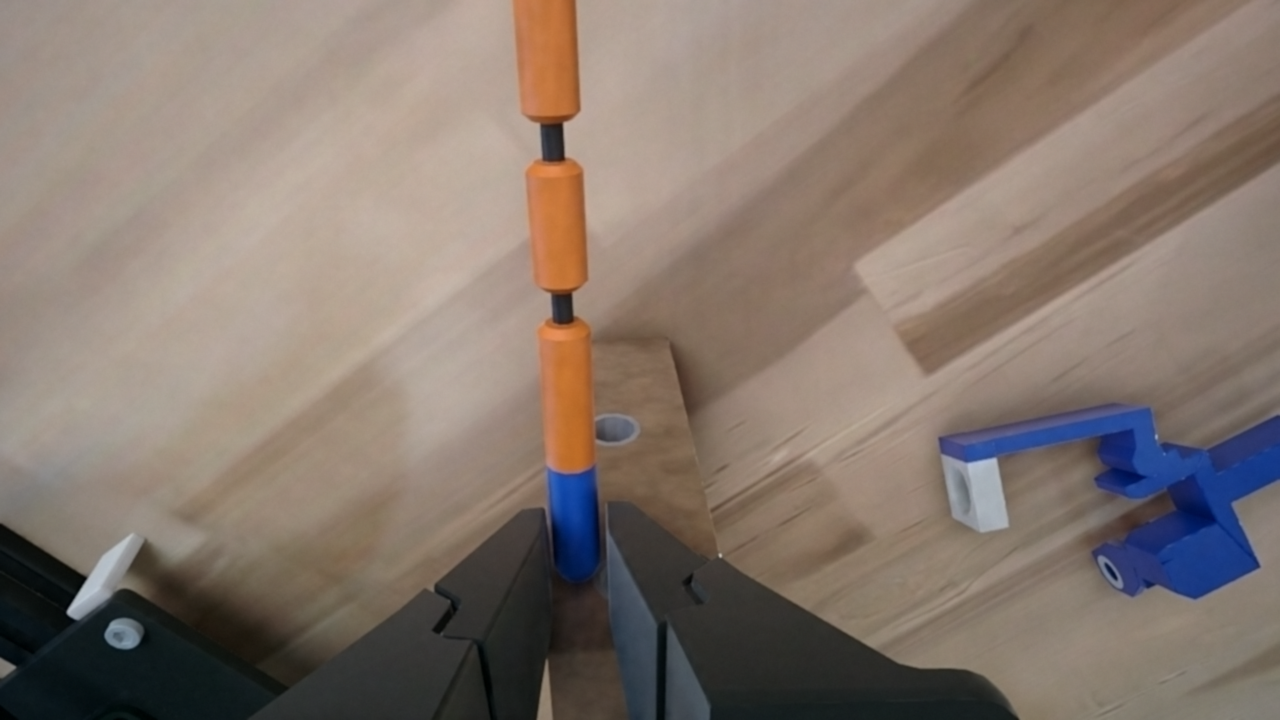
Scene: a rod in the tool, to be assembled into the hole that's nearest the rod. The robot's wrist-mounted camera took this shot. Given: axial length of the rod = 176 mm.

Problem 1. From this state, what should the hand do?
Tilt the rod's rear end 4.5° closer to the camera, pivoting on its leading end. Move the rod 8.6 mm right. Then slide it straight in.
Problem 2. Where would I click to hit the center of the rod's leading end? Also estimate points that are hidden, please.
[578, 577]
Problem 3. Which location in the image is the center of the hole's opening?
[628, 577]
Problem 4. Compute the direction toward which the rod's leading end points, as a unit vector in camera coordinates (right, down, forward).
[0.02, 0.90, 0.44]
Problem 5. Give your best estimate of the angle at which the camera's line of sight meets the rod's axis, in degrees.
50.4°
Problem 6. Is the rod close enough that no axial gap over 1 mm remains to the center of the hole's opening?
Yes
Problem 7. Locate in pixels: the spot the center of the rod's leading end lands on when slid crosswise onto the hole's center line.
[628, 574]
